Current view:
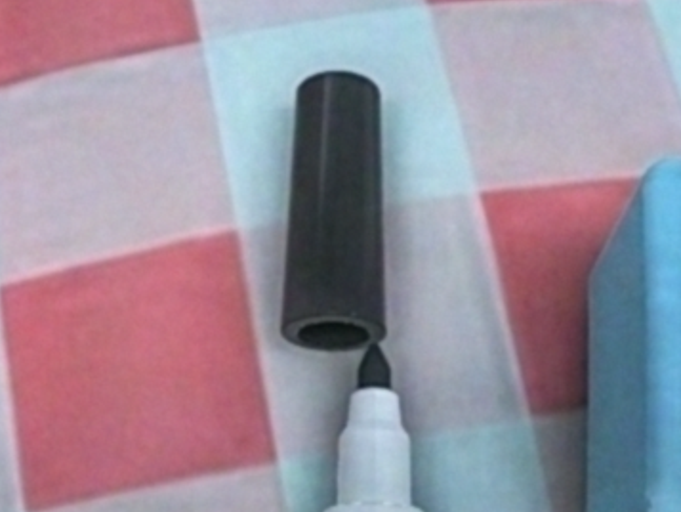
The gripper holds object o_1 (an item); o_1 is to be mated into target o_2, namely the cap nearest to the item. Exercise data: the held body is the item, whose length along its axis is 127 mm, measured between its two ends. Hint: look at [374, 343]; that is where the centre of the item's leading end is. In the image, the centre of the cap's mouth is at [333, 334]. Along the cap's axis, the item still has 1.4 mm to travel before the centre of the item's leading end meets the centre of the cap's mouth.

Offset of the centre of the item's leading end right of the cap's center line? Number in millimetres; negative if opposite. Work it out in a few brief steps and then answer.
Leading end at [374, 343], cap at [333, 334]
Gap along the axis ≈ 1.4 mm
Pushed straight in, it lands at [374, 335]
Its miss has a component of 40.8 px right
Scale that way ≈ 6.69 px/mm
Offset = 40.8 / 6.69 = 6.1 mm
Answer: 6.1
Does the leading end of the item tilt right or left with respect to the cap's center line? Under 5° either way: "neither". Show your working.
Leading end at [374, 343]
20 mm back along its center line: [374, 470]
If it were straight, that would be at [372, 471]
The difference has a component of 1.3 px right
At about 6.86 px/mm, that's 1.3 / 6.86 = 0.2 mm
Its rear end leans asin(0.2 / 20) = 1° that way, so its leading end points left
Answer: neither
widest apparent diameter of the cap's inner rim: 73 px
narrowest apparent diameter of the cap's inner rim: 25 px
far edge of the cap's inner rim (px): [334, 346]
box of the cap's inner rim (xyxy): [297, 321, 370, 346]
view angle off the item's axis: 69°
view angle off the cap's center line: 69°
